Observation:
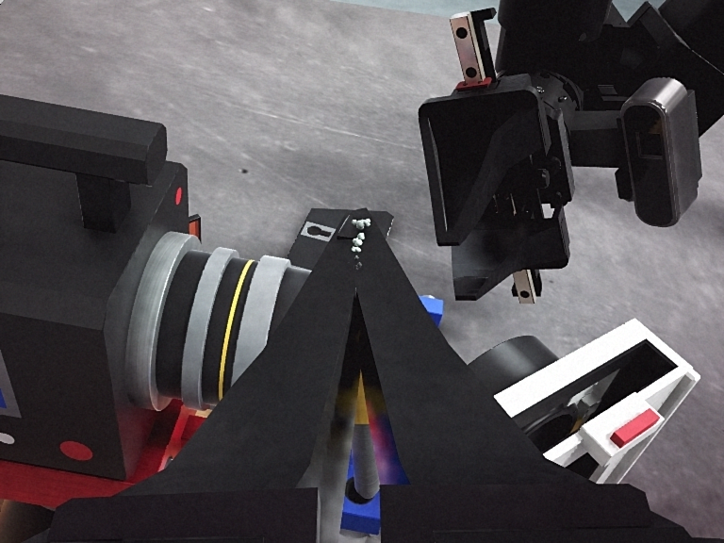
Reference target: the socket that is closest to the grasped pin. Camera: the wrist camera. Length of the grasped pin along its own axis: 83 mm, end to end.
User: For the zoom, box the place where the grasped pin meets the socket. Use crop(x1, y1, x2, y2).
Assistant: crop(290, 353, 480, 543)
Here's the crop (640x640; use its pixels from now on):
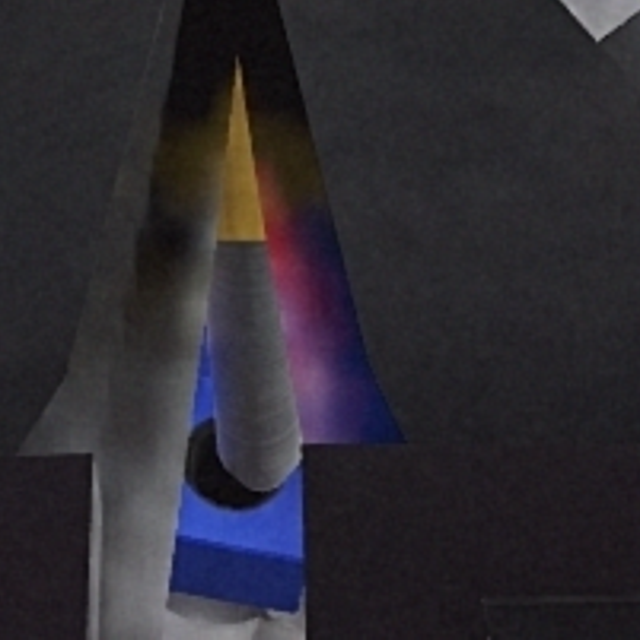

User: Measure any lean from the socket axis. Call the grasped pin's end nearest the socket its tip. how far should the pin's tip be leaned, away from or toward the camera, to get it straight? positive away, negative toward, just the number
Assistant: -8.7°

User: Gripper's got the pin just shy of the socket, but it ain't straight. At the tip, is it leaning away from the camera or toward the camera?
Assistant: Away

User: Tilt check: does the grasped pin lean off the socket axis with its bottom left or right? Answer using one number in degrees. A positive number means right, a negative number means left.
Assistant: 7.7

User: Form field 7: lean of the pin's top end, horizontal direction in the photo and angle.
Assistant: Left, 7.7°

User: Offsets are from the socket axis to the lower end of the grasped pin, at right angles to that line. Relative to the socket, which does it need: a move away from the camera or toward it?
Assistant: away
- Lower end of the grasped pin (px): (262, 468)
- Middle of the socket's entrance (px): (233, 462)
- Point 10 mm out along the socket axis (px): (249, 401)
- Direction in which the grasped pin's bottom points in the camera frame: [0.03, 0.65, 0.76]

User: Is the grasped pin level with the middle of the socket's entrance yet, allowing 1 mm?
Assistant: No
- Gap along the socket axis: 12 mm
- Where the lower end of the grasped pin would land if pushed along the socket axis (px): (242, 541)
